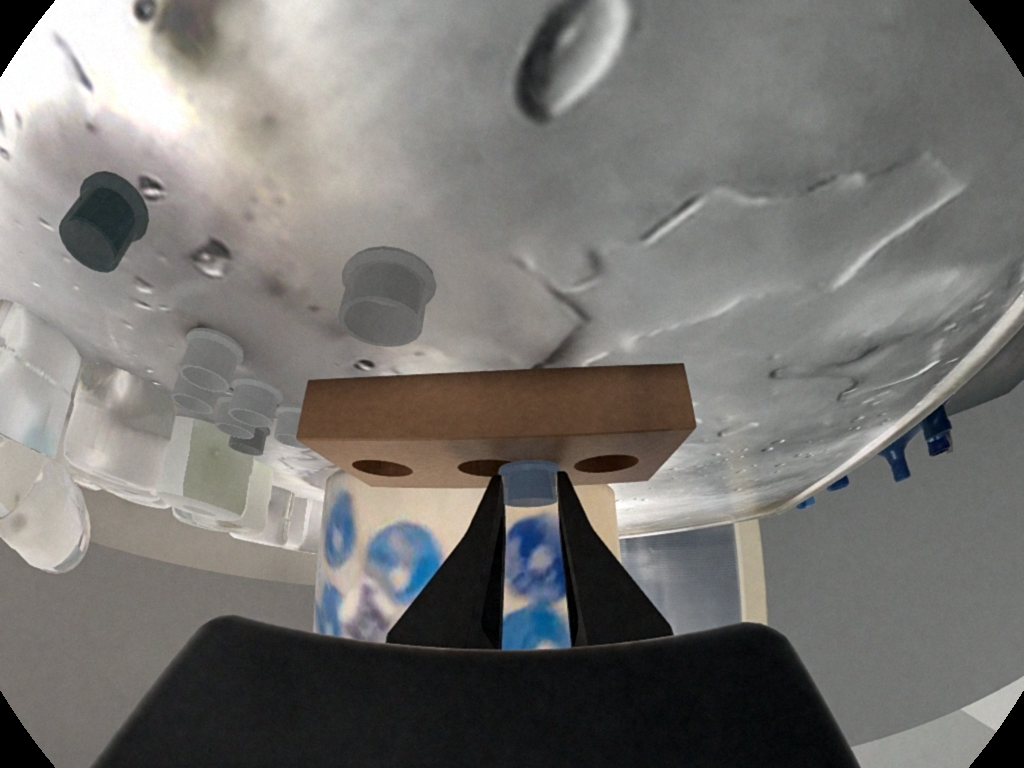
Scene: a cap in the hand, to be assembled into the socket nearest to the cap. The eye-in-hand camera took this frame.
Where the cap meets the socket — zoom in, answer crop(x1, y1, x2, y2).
crop(400, 400, 660, 660)
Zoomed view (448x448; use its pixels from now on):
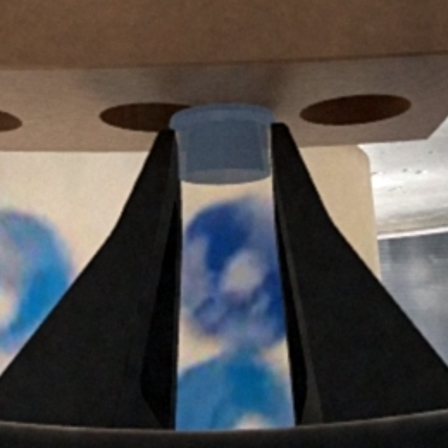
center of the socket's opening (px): x=156, y=118
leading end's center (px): x=222, y=118
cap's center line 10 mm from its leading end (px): x=224, y=163
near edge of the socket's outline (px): x=153, y=102
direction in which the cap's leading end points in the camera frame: [-0.02, -0.89, 0.46]
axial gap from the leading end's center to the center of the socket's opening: 1 mm
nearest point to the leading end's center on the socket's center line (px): x=155, y=122
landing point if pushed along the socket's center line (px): x=222, y=114
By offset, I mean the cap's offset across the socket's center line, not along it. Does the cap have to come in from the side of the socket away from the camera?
No
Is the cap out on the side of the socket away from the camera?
No
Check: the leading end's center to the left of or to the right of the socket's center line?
right
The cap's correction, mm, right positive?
-14 mm
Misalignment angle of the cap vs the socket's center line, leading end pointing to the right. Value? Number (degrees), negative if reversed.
-1
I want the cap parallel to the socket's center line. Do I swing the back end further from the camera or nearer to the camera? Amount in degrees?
0°
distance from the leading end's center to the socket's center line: 15 mm
